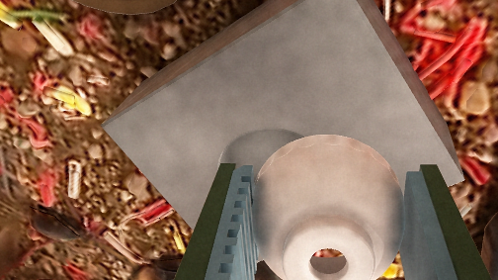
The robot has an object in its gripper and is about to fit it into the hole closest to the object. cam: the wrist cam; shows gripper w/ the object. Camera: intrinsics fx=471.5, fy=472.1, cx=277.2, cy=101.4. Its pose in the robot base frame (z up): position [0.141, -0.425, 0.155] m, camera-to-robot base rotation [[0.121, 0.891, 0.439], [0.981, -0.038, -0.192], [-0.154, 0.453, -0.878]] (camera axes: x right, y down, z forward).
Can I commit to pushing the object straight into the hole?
Not yet. Tilt the object's tail end 3° left and 8° away from the camera, pivoting on its leading end. Move the object 14.2 mm left and 18.0 mm away from the camera. Then push it straight in.
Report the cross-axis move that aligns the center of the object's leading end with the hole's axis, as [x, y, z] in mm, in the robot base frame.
[13.8, -18.3, 0.0]
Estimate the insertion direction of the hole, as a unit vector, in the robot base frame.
[0.00, 0.00, -1.00]
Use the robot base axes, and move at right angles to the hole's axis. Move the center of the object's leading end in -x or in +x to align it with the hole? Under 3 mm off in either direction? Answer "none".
+x
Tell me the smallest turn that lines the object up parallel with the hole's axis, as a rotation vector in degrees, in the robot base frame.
[5, 7, 0]
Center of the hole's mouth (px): [275, 180]
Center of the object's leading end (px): [326, 201]
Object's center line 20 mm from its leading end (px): [327, 256]
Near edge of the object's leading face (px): [339, 134]
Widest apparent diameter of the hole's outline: 121 px
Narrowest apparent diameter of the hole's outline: 97 px
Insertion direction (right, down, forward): [0.15, -0.45, 0.88]
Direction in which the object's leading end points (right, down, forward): [0.08, -0.34, 0.94]
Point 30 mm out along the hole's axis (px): [256, 251]
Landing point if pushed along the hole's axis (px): [332, 140]
